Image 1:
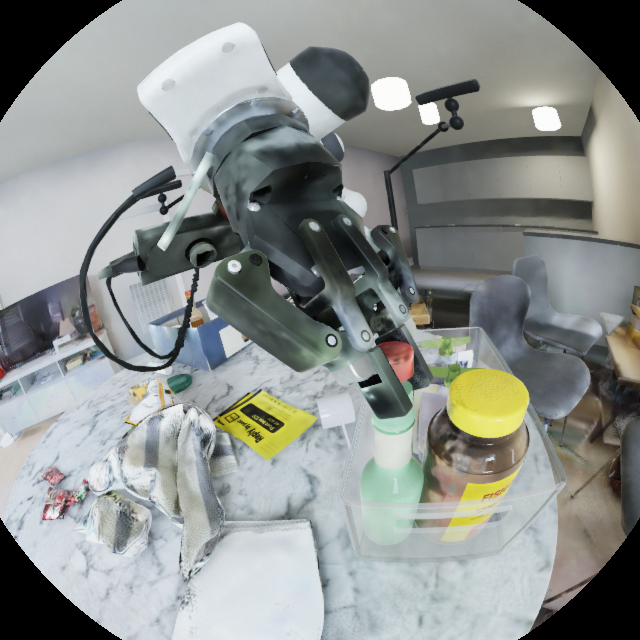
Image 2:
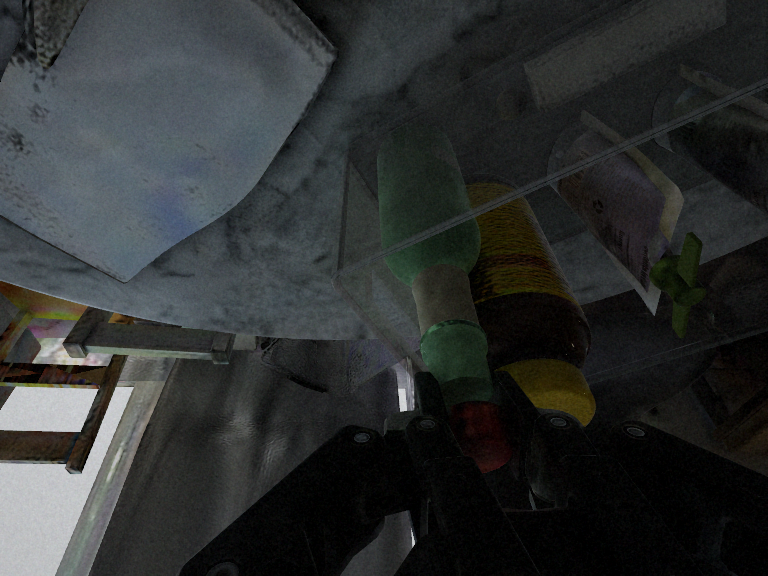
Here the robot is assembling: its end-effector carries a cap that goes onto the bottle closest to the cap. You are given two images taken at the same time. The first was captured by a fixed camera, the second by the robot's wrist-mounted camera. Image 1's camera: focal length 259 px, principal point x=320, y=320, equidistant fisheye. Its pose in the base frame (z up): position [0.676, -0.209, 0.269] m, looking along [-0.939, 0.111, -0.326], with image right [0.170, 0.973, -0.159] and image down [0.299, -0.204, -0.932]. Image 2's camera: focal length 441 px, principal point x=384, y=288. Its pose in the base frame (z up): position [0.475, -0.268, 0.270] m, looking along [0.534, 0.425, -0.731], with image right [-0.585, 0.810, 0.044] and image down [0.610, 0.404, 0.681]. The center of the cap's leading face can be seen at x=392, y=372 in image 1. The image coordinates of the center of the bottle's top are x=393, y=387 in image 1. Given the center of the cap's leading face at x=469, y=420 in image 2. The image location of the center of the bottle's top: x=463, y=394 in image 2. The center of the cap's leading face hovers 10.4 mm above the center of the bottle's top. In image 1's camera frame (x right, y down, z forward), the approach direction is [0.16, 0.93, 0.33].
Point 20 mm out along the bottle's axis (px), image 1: x=392, y=356
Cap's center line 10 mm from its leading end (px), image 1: x=391, y=355
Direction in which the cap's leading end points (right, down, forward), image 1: [0.19, 0.94, 0.29]
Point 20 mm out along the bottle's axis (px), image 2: x=474, y=448
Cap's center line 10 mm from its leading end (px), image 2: x=475, y=448
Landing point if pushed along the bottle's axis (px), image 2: x=464, y=394
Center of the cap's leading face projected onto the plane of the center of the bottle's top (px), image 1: x=393, y=387
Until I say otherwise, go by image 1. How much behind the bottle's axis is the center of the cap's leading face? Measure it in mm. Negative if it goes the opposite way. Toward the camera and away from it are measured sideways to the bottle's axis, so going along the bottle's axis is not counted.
0.2
